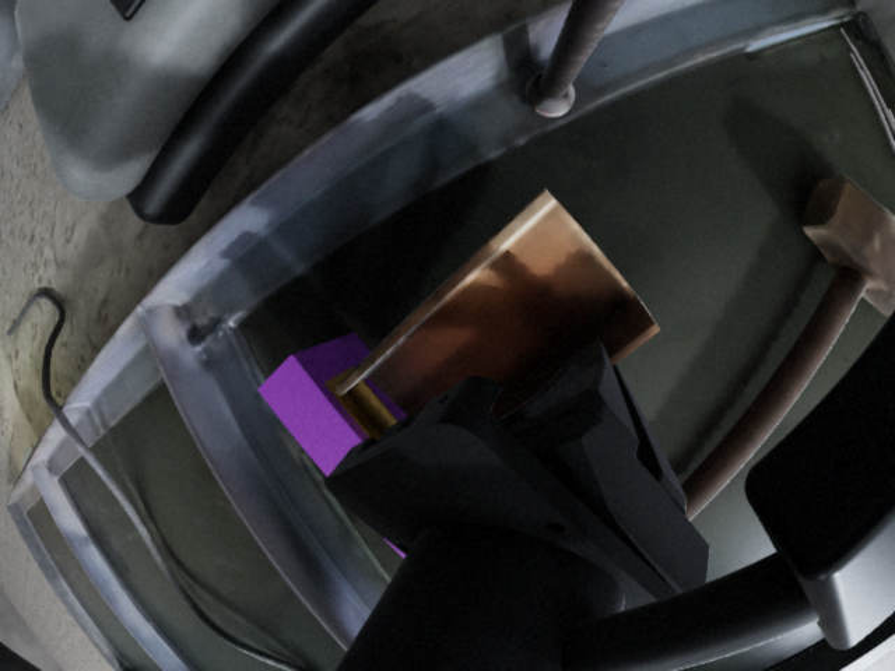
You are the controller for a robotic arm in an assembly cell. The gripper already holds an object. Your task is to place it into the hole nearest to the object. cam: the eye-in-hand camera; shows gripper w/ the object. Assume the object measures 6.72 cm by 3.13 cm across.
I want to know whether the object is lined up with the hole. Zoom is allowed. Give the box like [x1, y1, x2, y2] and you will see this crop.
[170, 171, 670, 671]
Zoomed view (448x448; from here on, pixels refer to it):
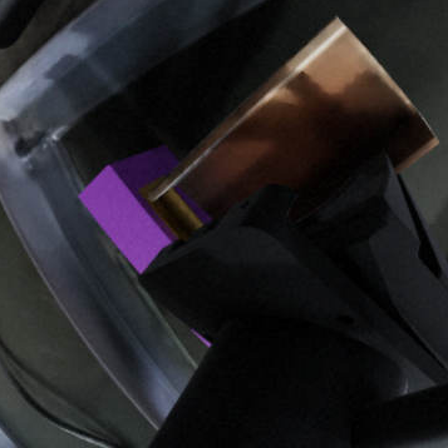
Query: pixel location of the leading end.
(201,225)
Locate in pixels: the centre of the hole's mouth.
(193,232)
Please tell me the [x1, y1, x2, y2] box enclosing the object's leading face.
[146, 171, 249, 281]
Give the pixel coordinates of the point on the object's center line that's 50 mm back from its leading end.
(264,176)
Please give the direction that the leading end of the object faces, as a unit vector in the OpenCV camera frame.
[-0.68, 0.59, 0.43]
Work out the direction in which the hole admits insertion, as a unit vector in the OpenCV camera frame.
[-0.75, 0.62, 0.23]
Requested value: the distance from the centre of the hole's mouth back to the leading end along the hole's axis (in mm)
10.1 mm
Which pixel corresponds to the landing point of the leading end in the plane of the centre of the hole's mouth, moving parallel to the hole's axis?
(189,234)
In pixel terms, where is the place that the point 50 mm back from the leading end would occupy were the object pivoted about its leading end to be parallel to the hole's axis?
(269,172)
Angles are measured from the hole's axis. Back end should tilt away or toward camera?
away
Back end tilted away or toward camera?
toward
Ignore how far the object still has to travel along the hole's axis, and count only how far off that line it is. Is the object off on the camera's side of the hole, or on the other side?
the camera's side
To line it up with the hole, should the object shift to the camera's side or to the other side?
the other side
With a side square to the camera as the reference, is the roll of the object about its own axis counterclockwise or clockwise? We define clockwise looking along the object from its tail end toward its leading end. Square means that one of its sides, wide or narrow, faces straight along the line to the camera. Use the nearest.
Counterclockwise
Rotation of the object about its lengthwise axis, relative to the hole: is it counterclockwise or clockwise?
Counterclockwise
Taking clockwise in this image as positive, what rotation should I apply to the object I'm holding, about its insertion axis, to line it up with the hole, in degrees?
+8°
